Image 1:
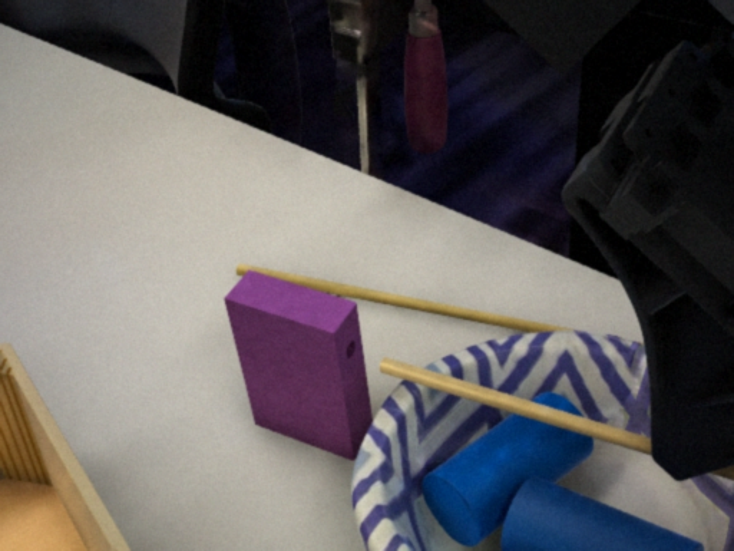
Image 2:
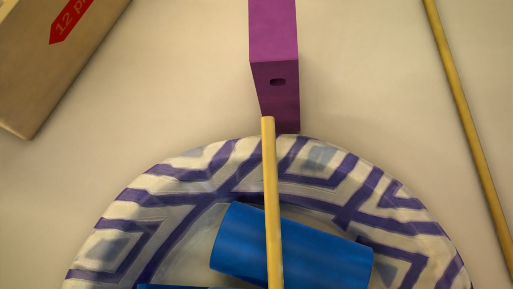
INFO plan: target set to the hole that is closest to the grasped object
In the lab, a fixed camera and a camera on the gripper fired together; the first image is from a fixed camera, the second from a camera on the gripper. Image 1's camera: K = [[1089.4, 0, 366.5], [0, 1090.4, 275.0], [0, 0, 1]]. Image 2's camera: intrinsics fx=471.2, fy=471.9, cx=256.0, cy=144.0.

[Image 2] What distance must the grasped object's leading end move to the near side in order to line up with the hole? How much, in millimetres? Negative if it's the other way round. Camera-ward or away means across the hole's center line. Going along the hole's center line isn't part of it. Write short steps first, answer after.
Image 2: leading end at (267, 118), hole at (277, 82)
Image 1: leading end at (382, 364), hole at (350, 349)
Let g be the gap along the axis, d the offset away from image 2's camera, and s the offset to the right in image 2
s ≈ -4.3 mm
In image 2 it looks 12.8 mm out along the axis: 0.9 g + 0.44 d + 0.01 s = 12.8
In image 1 it looks 1.5 mm across the axis (down is positive): 0.67 d - 0.74 s = 1.5
Solving: g = 15.5 mm, d = -2.5 mm
=> -2.5

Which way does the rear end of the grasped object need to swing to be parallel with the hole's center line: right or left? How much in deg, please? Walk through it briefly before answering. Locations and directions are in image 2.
Leading end at (267, 118)
50 mm back along its center line: (274, 260)
If it were straight, that would be at (271, 260)
The difference has a component of 3.0 px right
At about 3.06 px/mm, that's 3.0 / 3.06 = 1.0 mm
Its rear end leans asin(1.0 / 50) = 1° that way, so its leading end points left
=> Left, 1 deg
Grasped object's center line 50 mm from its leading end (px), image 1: (514, 405)
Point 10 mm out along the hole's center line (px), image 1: (374, 357)
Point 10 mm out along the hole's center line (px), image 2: (278, 106)
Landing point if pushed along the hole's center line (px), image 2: (266, 79)
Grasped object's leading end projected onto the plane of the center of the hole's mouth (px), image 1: (344, 352)

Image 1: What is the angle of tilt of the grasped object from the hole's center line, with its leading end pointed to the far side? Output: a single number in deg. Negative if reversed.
-1
